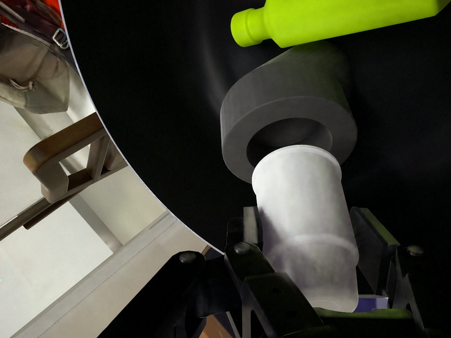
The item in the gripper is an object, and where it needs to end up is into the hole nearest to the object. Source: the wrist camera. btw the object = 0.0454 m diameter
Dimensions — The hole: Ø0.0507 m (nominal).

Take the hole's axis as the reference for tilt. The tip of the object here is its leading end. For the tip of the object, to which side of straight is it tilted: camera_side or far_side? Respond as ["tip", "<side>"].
["tip", "far_side"]
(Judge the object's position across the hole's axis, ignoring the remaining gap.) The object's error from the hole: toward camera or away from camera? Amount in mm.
Toward camera, 10.1 mm.
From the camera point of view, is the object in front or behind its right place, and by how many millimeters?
In front, 10.1 mm
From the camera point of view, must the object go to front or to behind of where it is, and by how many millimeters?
To behind, 10.1 mm
